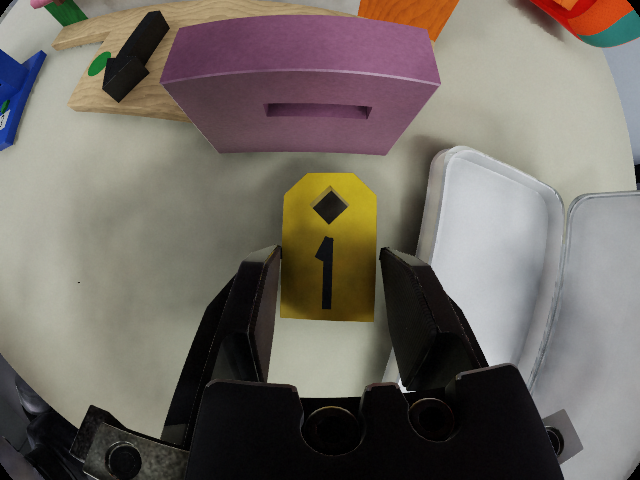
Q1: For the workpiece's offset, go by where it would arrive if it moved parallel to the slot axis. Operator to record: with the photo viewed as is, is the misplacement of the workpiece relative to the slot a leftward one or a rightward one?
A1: Rightward
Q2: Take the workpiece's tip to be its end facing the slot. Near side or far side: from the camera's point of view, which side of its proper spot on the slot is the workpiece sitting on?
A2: Far side
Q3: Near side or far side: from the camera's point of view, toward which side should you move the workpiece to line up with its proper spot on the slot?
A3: Near side
